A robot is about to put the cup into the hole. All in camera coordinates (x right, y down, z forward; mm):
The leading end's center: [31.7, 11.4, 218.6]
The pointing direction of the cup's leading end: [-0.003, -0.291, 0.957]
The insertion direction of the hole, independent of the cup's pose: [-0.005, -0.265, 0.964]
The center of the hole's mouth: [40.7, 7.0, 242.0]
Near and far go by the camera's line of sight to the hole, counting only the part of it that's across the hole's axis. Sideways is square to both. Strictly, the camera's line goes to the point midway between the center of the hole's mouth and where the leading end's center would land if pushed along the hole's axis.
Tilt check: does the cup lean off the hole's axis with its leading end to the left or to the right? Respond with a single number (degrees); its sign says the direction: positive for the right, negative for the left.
1
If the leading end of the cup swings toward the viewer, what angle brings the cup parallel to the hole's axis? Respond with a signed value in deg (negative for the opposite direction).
-1
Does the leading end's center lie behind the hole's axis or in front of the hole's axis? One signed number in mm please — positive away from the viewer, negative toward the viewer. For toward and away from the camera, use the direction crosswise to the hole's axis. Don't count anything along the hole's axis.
-6
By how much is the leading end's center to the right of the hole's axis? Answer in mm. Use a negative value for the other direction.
-7
